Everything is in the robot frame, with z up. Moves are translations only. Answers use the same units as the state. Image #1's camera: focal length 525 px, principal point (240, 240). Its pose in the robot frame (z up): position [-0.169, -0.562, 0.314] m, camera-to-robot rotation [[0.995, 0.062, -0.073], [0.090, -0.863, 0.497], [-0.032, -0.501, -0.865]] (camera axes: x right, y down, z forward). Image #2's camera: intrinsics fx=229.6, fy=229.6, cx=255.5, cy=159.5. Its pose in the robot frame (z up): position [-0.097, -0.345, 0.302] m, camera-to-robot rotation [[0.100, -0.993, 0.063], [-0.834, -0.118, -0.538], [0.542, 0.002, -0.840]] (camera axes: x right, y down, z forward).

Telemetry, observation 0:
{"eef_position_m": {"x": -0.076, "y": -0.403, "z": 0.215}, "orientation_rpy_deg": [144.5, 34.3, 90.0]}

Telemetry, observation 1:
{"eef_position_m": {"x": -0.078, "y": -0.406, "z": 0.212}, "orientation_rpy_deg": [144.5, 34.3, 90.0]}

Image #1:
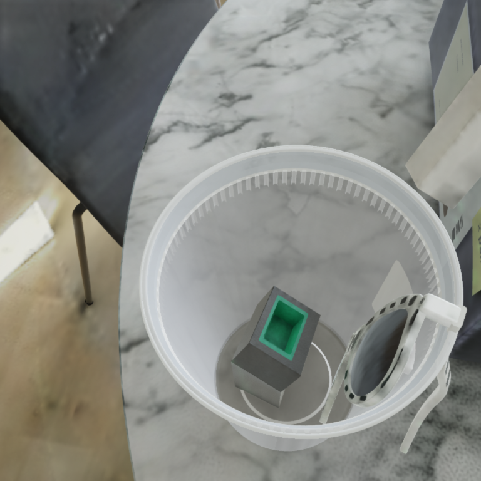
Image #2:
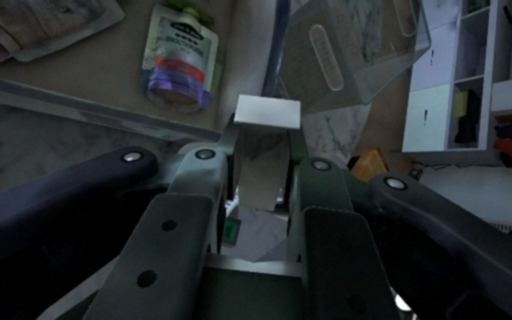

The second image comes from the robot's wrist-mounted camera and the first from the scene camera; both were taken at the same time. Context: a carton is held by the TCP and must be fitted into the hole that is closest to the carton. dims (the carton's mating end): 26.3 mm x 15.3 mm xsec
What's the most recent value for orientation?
[144.5, 34.3, 90.0]
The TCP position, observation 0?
{"x": -0.076, "y": -0.403, "z": 0.215}
